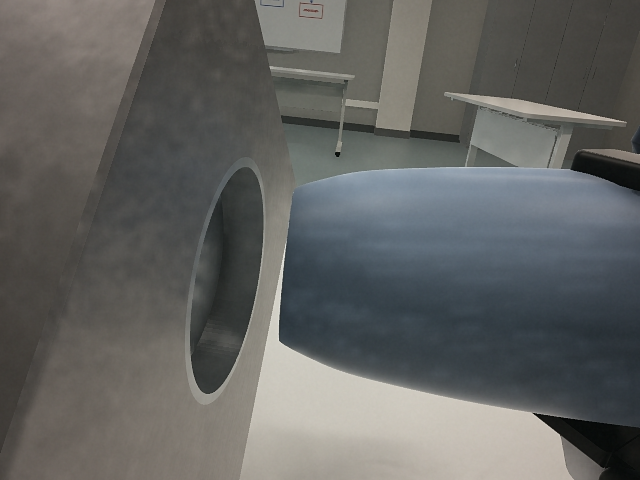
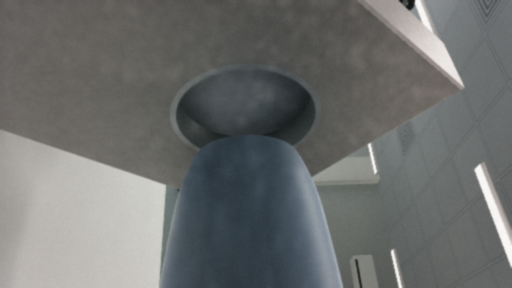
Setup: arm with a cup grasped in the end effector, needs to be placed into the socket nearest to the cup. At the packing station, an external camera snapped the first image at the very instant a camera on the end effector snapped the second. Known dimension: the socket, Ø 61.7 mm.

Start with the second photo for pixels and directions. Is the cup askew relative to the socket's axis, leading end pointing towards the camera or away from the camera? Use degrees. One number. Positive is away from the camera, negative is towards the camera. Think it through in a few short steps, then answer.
If it were straight, the cup would be seen about 56° from end-on
It's seen about 63° from end-on
Its rear end leans 63 - 56 = 7° away from the camera, so its leading end points towards the camera
So: -7
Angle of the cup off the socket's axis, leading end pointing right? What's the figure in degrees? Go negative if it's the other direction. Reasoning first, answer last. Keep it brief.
Leading end at (246, 159)
50 mm back along its center line: (250, 271)
If it were straight, that would be at (251, 267)
The difference has a component of 1.0 px left
At about 2.55 px/mm, that's 1.0 / 2.55 = 0.4 mm
Its rear end leans asin(0.4 / 50) = 0° that way
So: 0
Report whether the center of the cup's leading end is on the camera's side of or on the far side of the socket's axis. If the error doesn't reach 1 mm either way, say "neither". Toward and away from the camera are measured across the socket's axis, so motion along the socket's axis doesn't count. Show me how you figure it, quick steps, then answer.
The second photo: leading end at (246, 159), socket at (246, 119)
The first photo: leading end at (286, 263), socket at (234, 278)
Let g be the gap along the axis, d the offset away from the second photo's camera, and s the offset to the right in the second photo
s ≈ -0.4 mm
In the second photo it looks 18.1 mm out along the axis: 0.77 g + 0.63 d = 18.1
In the first photo it looks 14.6 mm out along the axis: 0.97 g + 0.23 d - 0.13 s = 14.6
Solving: g = 11.5 mm, d = 14.6 mm
So: Far side
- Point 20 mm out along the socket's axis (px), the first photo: (305, 289)
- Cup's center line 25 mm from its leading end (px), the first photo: (368, 271)
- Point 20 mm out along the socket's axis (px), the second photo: (247, 156)
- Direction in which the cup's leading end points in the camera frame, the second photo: [-0.04, -0.88, 0.48]
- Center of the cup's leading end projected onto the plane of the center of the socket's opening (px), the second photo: (246, 138)
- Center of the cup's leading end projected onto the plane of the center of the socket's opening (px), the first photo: (249, 258)
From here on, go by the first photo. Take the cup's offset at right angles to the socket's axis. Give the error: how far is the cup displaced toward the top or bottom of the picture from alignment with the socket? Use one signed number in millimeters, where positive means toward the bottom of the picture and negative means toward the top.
-6.4 mm
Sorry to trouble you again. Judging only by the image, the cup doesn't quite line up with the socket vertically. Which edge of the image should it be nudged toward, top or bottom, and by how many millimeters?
Bottom, 6.4 mm
